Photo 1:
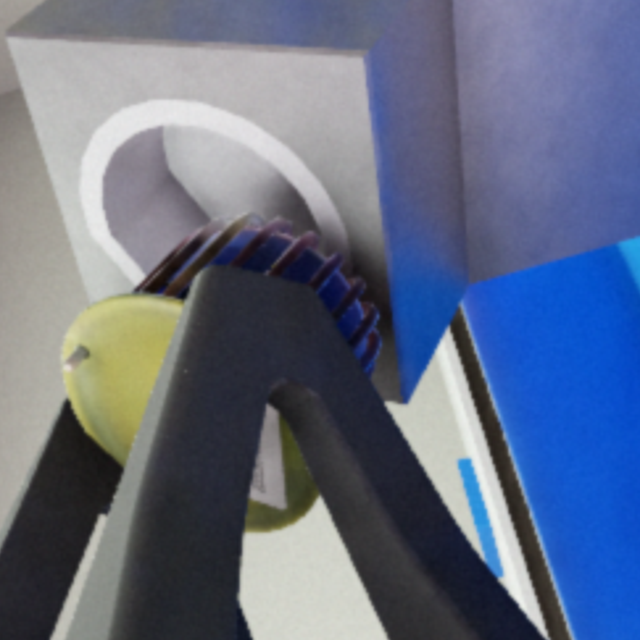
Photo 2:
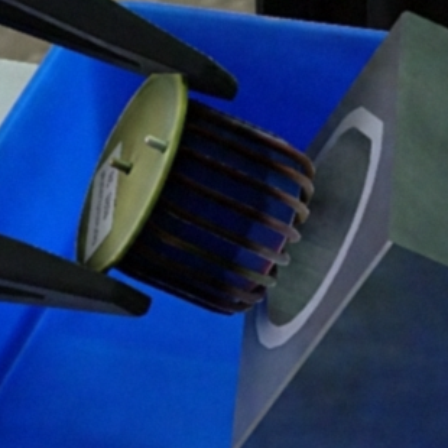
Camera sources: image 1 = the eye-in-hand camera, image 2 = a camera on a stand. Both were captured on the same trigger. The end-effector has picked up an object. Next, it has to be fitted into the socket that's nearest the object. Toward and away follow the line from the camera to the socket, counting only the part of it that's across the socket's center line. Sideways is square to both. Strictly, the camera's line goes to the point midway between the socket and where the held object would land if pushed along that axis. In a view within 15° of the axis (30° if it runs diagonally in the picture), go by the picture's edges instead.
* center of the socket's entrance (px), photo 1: (210, 235)
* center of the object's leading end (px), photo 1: (285, 299)
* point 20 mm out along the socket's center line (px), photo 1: (137, 325)
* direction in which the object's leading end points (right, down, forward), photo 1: [0.48, -0.56, 0.68]
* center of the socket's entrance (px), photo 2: (318, 223)
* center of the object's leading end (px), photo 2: (275, 233)
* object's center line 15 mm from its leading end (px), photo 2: (192, 197)
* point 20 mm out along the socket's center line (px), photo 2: (202, 173)
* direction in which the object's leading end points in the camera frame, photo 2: [0.89, 0.38, 0.25]
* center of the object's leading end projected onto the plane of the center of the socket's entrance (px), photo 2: (287, 238)
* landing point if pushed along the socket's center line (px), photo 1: (292, 289)
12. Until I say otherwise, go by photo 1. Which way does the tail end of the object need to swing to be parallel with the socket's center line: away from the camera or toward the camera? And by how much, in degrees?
away, 1 degree
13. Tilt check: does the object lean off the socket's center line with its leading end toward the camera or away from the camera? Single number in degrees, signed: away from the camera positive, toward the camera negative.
1
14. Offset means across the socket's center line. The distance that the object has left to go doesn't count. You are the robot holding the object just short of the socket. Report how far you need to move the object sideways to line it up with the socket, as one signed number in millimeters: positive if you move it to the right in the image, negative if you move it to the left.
-13.4 mm
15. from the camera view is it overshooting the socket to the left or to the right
to the right
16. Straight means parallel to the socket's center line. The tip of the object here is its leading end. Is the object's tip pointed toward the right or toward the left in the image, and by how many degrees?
Toward the right, 3°
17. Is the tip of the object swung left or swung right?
It's swung right.
